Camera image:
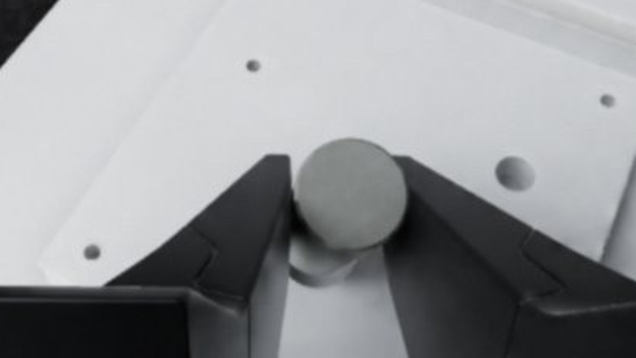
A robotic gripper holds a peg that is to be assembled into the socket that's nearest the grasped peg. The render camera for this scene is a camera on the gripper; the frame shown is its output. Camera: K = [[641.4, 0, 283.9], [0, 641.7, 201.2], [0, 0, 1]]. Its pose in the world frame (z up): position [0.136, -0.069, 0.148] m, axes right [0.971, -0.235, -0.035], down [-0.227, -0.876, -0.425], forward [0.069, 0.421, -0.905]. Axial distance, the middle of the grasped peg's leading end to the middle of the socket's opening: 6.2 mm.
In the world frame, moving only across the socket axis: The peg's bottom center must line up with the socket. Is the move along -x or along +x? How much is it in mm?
0.0 mm
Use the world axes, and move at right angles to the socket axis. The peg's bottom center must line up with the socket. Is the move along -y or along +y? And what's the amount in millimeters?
0.6 mm -y
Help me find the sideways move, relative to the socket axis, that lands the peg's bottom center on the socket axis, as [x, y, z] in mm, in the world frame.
[0.0, -0.6, 0.0]
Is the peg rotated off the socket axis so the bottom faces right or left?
left
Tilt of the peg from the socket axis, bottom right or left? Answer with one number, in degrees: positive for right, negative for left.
-5
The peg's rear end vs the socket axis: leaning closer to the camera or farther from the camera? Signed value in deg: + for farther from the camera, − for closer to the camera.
-15
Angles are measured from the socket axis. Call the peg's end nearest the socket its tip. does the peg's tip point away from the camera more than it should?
yes
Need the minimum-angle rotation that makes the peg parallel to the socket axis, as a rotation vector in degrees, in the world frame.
[-16, -1, 0]
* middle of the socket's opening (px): [318, 250]
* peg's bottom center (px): [317, 237]
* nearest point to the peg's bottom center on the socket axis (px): [318, 239]
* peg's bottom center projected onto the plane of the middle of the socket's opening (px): [317, 248]
